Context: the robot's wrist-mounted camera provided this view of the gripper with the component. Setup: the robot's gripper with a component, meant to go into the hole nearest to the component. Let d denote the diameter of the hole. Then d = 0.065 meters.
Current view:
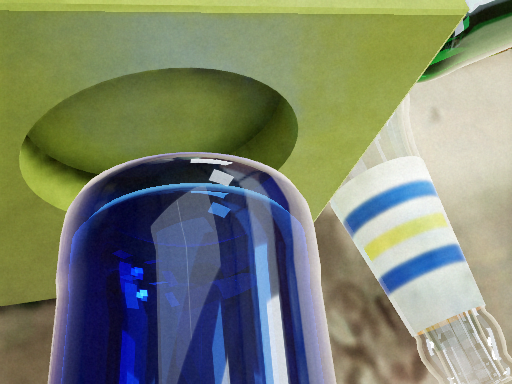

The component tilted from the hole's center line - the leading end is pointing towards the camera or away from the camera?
away
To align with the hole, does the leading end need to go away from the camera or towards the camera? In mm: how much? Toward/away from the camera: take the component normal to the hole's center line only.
towards, 15.8 mm
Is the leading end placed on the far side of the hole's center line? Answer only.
yes
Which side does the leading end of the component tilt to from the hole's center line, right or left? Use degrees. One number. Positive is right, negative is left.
8
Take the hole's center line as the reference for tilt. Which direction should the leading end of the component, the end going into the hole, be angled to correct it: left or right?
left
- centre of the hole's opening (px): (167, 160)
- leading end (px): (190, 206)
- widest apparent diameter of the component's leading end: 215 px
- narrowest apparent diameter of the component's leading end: 101 px
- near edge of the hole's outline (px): (148, 70)
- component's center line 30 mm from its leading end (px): (193, 318)
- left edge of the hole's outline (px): (27, 185)
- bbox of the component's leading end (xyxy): [80, 146, 295, 248]
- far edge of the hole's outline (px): (179, 216)
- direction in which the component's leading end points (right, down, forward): [-0.09, -0.87, 0.48]
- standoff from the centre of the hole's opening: 5.5 mm
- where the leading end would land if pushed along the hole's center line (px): (187, 188)
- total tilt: 9°
